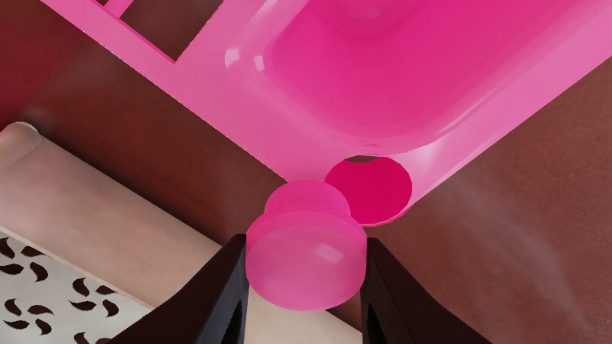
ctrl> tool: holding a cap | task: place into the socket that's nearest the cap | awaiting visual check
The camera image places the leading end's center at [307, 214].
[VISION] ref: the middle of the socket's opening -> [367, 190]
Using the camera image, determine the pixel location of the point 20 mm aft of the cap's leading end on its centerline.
[305, 271]
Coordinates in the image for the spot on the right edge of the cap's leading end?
[350, 213]
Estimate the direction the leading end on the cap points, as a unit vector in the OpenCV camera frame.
[0.02, -0.56, 0.83]
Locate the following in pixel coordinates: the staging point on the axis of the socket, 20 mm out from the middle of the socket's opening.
[372, 241]
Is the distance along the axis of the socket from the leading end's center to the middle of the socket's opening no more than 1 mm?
No
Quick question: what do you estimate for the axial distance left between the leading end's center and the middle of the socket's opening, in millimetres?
9 mm
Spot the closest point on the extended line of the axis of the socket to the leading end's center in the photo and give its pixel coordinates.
[369, 211]
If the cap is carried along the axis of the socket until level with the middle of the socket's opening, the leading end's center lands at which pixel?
[308, 193]
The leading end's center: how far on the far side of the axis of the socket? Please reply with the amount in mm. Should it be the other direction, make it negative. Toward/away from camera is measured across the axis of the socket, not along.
0
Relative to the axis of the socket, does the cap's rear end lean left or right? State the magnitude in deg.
Right, 1°
